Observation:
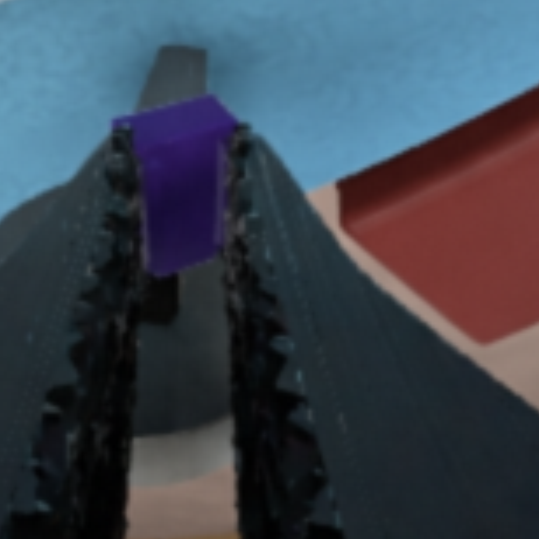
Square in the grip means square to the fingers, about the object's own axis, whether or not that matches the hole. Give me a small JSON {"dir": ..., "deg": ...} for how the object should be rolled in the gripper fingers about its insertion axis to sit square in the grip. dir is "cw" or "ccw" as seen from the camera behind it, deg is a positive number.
{"dir": "cw", "deg": 27}
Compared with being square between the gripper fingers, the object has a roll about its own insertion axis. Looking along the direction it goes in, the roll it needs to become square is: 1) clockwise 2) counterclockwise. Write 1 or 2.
1
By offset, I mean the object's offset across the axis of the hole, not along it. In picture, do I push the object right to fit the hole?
No
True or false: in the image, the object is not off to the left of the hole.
True
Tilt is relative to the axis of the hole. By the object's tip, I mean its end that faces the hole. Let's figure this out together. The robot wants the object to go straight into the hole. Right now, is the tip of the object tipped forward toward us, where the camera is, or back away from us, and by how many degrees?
Forward toward us, 5 degrees.
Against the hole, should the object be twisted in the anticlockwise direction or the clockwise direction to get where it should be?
clockwise
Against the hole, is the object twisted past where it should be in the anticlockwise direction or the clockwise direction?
anticlockwise
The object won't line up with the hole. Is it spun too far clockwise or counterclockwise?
It's spun 33° too far counterclockwise.
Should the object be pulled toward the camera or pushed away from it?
pushed
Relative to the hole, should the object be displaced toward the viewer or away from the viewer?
Away from the viewer
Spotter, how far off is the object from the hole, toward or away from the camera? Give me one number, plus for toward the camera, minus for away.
+2.9 mm
